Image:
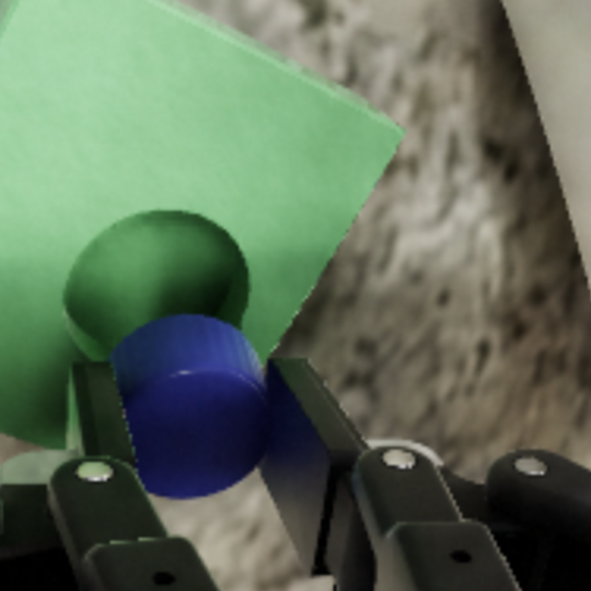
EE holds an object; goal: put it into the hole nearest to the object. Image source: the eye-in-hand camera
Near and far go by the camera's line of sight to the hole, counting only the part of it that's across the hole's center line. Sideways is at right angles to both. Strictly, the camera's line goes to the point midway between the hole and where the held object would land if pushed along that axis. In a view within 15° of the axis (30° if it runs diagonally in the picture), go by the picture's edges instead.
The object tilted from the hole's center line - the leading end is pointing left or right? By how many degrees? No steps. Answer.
4° right
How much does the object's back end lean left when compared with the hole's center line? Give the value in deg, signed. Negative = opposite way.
+4
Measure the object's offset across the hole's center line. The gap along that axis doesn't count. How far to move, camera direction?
17.6 mm toward the camera.
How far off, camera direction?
17.6 mm too far from the camera.
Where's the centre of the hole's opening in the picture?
(158, 297)
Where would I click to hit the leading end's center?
(180, 385)
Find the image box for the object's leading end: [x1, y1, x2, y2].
[99, 314, 260, 449]
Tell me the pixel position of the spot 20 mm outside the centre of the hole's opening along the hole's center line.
(182, 354)
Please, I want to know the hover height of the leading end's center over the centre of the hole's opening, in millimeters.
3.4
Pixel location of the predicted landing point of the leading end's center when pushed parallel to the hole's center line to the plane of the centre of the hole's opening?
(176, 375)
